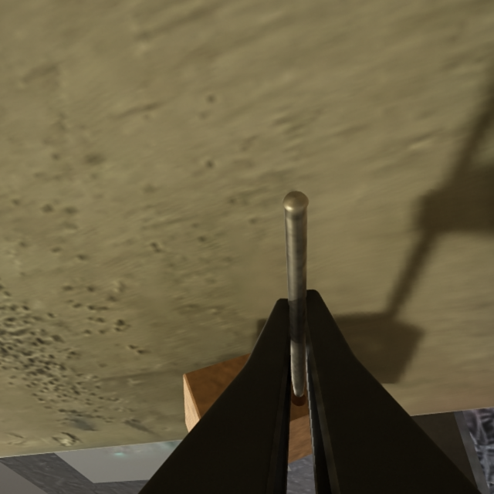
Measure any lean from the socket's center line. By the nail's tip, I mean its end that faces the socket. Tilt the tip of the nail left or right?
Left
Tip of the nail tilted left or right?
Right
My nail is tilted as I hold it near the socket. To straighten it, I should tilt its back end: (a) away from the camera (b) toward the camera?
a
